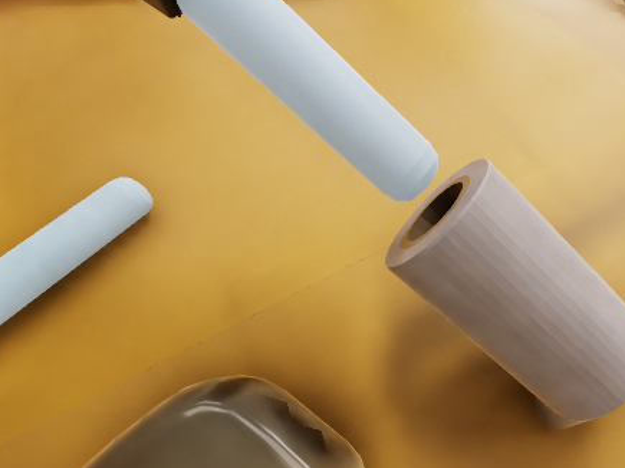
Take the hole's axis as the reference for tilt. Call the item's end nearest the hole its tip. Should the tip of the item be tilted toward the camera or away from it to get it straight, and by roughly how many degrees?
Away from the camera, 2°

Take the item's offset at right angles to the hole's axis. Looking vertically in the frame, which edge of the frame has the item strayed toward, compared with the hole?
The top edge
